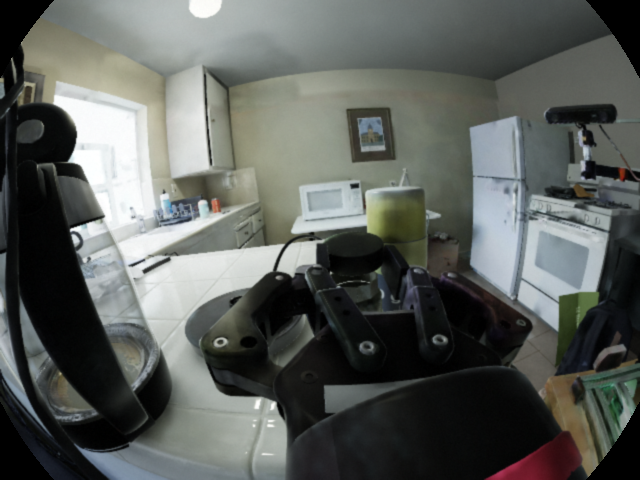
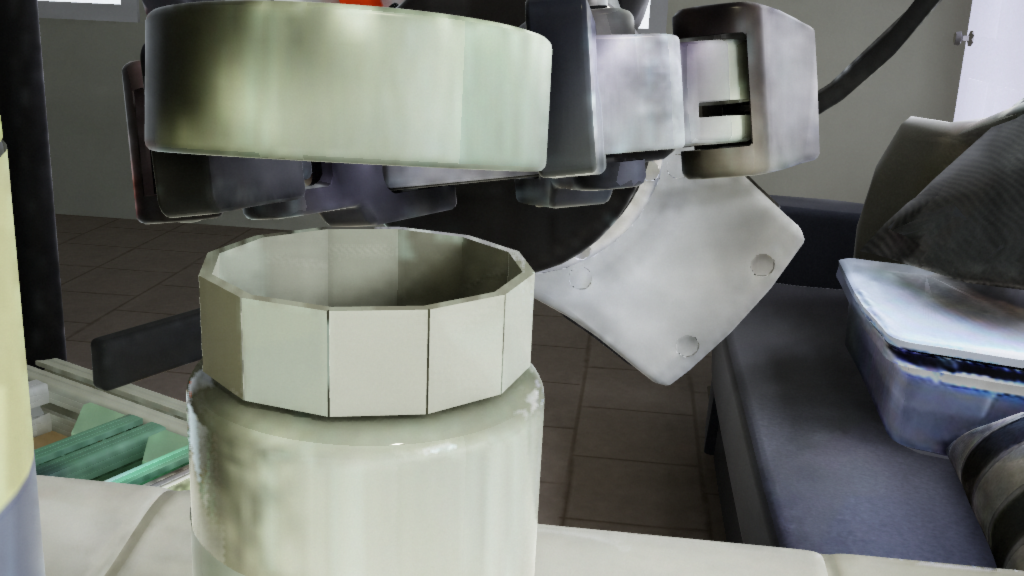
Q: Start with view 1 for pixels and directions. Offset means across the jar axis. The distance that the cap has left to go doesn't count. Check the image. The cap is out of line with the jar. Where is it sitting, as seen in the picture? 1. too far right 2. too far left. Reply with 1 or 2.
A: 1
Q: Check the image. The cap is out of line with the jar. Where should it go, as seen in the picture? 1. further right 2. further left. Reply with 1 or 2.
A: 2
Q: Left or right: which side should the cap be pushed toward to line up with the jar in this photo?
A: left
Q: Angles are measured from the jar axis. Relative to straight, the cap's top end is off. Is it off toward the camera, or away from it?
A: toward
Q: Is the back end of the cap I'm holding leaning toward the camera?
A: Yes.
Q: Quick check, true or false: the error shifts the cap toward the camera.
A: False
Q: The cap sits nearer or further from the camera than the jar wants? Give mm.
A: Further, 1.7 mm.
